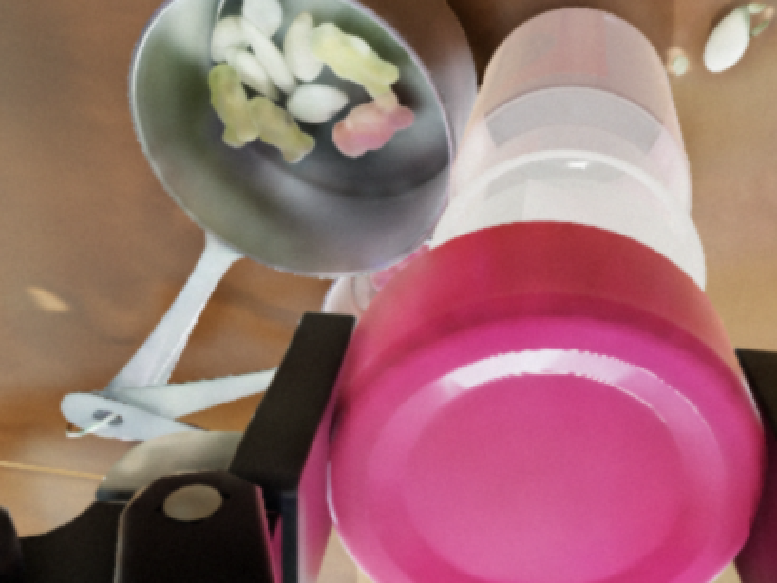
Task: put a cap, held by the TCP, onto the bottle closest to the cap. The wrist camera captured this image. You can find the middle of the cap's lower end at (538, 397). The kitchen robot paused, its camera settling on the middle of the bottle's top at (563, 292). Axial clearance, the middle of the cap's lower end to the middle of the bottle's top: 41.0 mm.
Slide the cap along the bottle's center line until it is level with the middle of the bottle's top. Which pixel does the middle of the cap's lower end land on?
(551, 252)
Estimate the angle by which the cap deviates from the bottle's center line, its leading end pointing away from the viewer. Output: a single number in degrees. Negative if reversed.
3
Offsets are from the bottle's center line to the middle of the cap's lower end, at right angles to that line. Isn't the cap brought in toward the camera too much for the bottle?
Yes
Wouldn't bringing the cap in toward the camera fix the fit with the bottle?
No
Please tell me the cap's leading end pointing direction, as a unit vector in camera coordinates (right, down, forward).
[0.01, -0.47, 0.88]
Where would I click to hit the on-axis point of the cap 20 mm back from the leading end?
(544, 499)
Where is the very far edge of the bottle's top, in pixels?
(555, 398)
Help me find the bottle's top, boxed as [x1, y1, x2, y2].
[431, 167, 700, 398]
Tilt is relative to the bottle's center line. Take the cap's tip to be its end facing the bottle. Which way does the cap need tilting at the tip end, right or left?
Right
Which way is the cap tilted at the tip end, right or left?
Left
